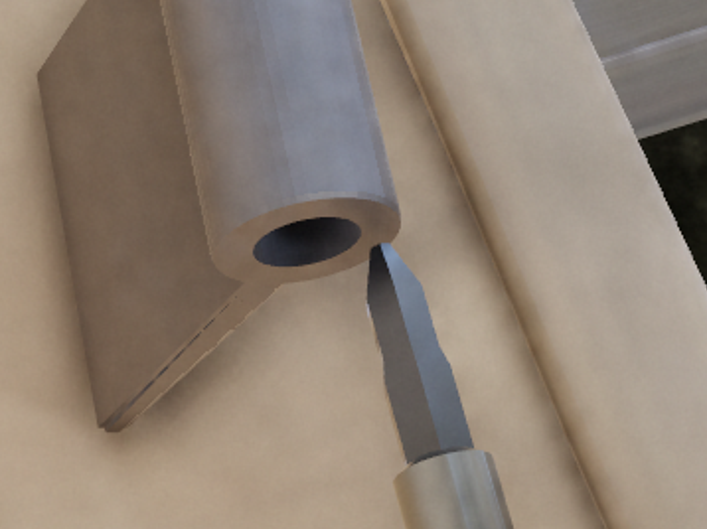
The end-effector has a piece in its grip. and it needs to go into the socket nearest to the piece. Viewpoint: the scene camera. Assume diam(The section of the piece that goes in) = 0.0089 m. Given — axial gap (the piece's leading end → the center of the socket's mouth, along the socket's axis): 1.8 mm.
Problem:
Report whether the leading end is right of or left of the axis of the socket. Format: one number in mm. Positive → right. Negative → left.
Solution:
6.2

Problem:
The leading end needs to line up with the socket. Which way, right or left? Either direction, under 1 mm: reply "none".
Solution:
Left

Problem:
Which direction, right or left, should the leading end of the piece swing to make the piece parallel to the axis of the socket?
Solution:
Right

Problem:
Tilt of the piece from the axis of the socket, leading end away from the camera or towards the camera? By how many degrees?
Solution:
0°
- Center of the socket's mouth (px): x=307, y=242
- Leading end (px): x=380, y=248
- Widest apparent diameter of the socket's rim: 110 px
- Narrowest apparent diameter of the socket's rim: 45 px
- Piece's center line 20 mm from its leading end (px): x=437, y=453
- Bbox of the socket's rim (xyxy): [253, 217, 361, 267]
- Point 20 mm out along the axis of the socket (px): x=351, y=449
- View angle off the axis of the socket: 66°
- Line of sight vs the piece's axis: 66°
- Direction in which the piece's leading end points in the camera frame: [-0.22, -0.91, 0.35]
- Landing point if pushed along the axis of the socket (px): x=375, y=229
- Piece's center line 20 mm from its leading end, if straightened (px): x=427, y=455
